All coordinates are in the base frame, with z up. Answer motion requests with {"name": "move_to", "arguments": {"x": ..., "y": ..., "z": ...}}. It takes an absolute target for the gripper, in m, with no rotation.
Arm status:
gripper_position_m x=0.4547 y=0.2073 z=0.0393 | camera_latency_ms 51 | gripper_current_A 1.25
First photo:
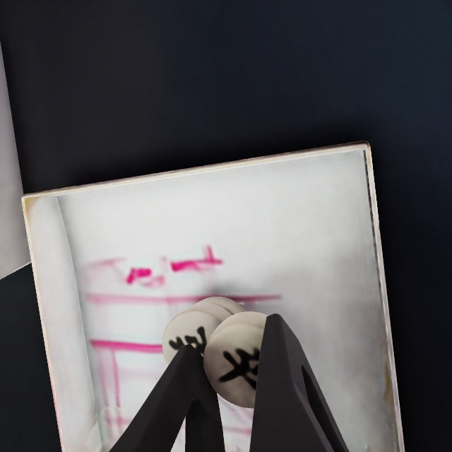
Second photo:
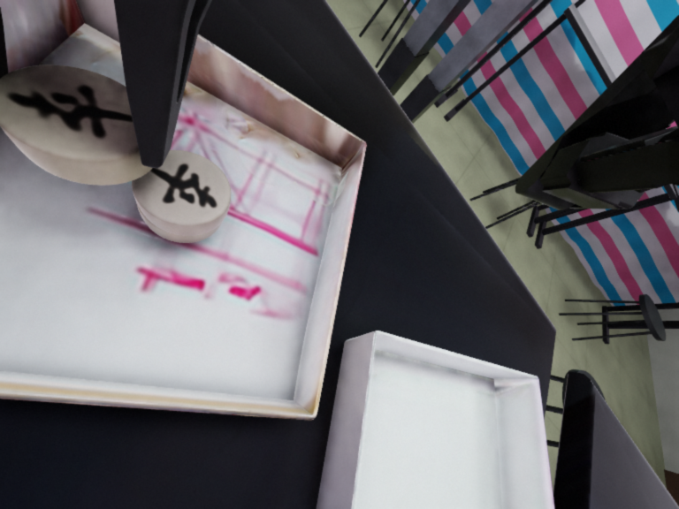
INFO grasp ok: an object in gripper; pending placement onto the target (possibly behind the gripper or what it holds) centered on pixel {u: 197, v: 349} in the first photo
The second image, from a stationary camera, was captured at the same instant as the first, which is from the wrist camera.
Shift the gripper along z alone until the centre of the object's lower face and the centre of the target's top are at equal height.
{"name": "move_to", "arguments": {"x": 0.4547, "y": 0.2073, "z": 0.0346}}
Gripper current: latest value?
1.25 A
